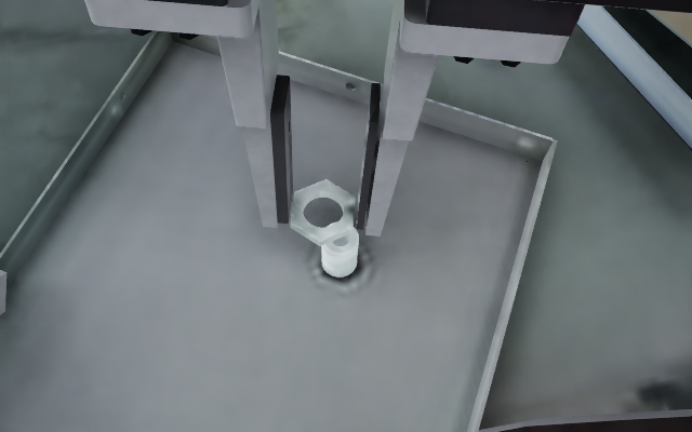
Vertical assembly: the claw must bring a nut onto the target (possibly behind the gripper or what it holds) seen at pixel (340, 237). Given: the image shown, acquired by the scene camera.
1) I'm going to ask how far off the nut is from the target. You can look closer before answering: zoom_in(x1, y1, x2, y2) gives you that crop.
zoom_in(250, 160, 370, 280)
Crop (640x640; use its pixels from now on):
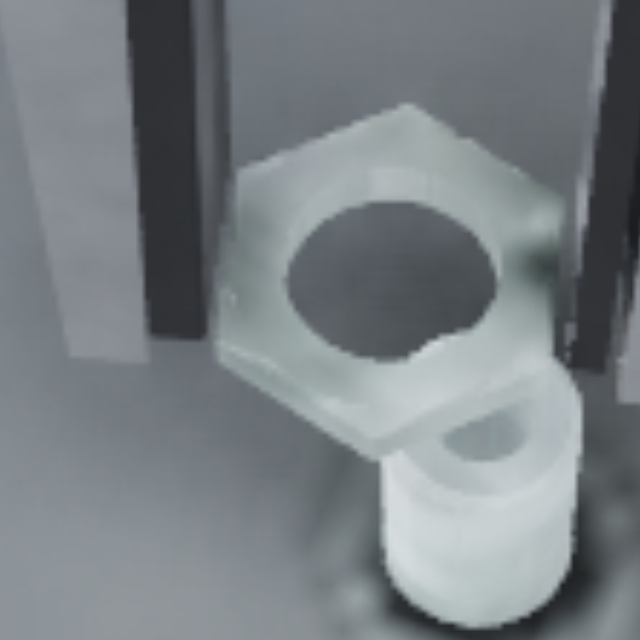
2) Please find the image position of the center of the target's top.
[483, 413]
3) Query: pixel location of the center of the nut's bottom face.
[391, 294]
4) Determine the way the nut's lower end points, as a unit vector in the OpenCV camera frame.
[-0.03, 0.46, 0.89]
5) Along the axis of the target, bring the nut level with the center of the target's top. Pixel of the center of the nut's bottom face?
[392, 374]
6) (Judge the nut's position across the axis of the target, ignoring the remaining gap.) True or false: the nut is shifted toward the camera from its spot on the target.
False
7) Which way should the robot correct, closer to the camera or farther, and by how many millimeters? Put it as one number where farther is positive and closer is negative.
-2.4 mm
